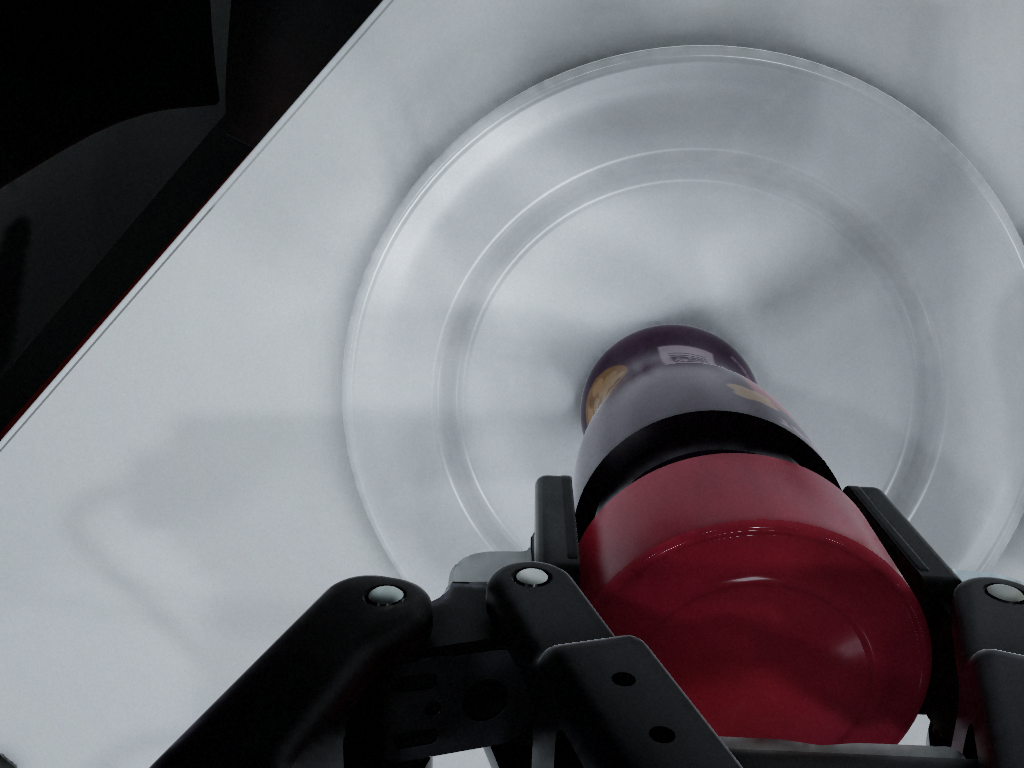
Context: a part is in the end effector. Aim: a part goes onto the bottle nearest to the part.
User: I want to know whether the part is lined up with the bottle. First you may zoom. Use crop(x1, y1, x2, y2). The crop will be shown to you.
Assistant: crop(480, 248, 1000, 768)
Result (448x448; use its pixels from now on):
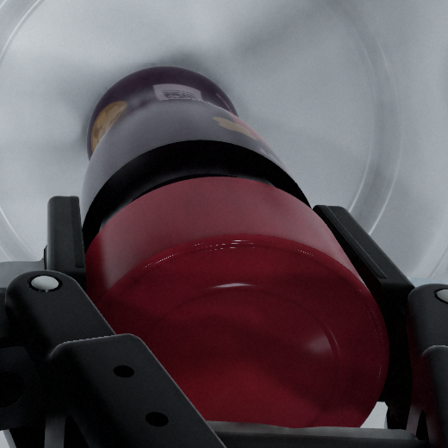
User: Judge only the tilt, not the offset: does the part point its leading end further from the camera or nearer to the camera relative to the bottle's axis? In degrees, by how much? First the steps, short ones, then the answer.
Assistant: If it were straight, the part would be seen about 26° from end-on
It's seen about 35° from end-on
Its back end leans 35 - 26 = 9° further from the camera, so its leading end points nearer to the camera
Answer: nearer, 9 degrees
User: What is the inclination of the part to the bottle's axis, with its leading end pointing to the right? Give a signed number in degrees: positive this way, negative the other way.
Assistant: 0
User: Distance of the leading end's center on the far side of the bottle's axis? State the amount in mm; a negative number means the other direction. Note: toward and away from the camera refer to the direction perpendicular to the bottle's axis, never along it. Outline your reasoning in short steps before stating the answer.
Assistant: Leading end at (209, 296), bottle at (205, 277)
Gap along the axis ≈ 6.3 mm
Pushed straight on, it lands at (204, 282)
Its miss has a component of 4.0 px further from the camera
Scale that way ≈ 4.83 px/mm
Offset = 4.0 / 4.83 = 0.8 mm
Answer: +0.8
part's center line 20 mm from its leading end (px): (230, 367)
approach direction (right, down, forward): [0.09, -0.22, 0.97]
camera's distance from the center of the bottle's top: 16.1 cm
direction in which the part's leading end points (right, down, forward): [0.04, -0.37, 0.93]
